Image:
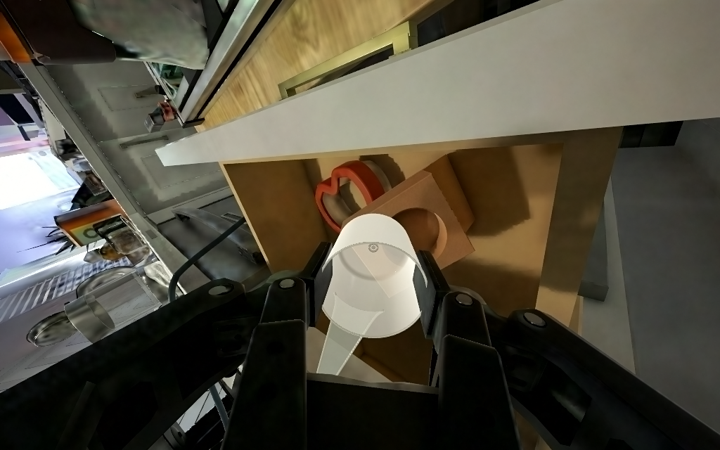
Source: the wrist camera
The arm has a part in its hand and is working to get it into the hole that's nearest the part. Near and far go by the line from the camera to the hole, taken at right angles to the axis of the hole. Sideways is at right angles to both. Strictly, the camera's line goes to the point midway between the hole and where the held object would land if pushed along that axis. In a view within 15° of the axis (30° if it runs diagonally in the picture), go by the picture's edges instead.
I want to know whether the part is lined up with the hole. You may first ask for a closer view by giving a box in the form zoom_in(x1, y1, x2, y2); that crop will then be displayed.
zoom_in(250, 80, 530, 360)
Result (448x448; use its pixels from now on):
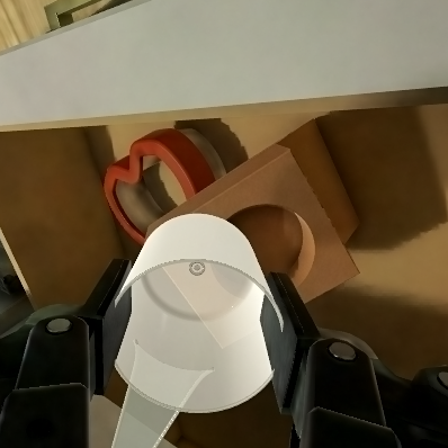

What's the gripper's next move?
Swing the part's back end 3 deg to the right, pivoting on its leading end. Move the part 27 mm to the right and 15 mm further from the camera. Then push it straight in.
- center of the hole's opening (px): (262, 255)
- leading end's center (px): (197, 267)
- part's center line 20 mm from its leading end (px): (196, 291)
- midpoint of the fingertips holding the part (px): (196, 290)
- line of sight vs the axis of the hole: 25 deg
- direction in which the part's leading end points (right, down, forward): [0.07, -0.31, 0.95]
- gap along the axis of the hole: 24 mm
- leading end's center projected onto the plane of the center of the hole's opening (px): (194, 246)
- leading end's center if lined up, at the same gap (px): (275, 277)
